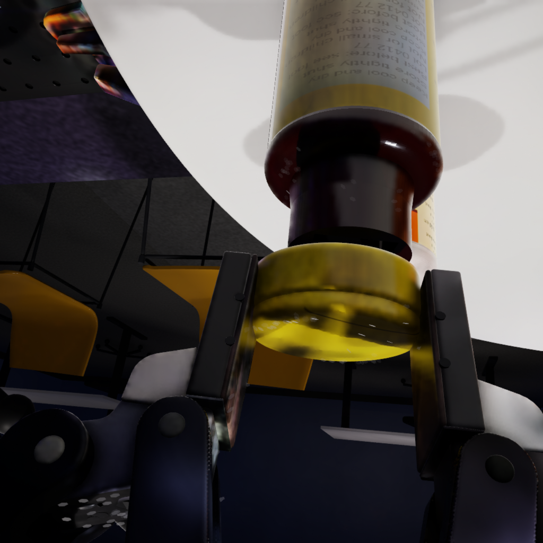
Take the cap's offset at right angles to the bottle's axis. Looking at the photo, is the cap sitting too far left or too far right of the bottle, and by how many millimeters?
Too far left, 3.1 mm
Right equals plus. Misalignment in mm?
-3.1 mm
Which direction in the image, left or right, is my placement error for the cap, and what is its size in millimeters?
Left, 3.1 mm
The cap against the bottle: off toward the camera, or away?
toward the camera
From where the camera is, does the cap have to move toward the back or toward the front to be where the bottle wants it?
back
